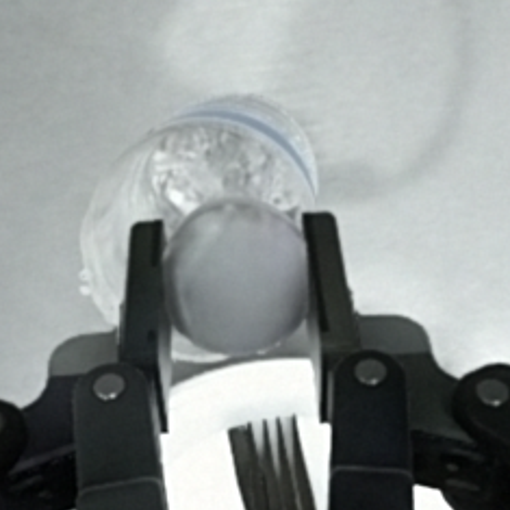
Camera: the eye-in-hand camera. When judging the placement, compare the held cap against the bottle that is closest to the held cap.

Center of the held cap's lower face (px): (237, 268)
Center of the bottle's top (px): (175, 292)
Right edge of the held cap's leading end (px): (311, 268)
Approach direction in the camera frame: [0.04, -0.19, 0.98]
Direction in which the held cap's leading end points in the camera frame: [-0.02, -0.18, 0.98]
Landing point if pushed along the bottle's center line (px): (239, 260)

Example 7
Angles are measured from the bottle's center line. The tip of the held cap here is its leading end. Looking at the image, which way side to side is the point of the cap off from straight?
Left

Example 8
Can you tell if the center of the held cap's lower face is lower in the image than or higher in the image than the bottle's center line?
Higher

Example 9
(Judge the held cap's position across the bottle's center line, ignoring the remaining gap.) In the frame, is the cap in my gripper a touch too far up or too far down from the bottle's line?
up

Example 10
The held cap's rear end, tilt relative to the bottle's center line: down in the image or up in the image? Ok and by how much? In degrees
Up, 1°
